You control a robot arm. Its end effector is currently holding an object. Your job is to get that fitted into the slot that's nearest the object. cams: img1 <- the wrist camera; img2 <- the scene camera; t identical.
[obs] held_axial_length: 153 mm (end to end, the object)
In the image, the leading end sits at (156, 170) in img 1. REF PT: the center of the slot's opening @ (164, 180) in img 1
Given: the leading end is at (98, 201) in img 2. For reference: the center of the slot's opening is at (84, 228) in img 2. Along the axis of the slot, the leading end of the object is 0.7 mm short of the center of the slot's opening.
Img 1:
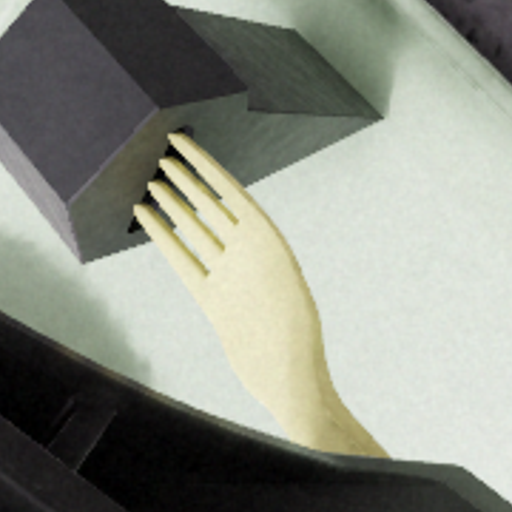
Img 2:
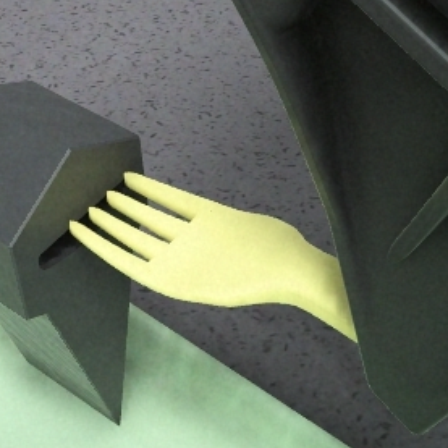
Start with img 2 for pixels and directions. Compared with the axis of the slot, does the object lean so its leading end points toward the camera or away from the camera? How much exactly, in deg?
0°
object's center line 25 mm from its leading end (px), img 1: (241, 266)
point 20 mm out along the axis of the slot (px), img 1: (228, 254)
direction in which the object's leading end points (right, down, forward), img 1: [-0.62, -0.72, 0.33]
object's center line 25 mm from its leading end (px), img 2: (188, 252)
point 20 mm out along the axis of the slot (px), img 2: (154, 269)
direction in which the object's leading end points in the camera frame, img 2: [-0.72, -0.40, 0.57]
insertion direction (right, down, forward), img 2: [-0.72, -0.40, 0.57]
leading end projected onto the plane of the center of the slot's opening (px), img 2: (96, 200)
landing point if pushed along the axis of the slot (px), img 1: (154, 167)
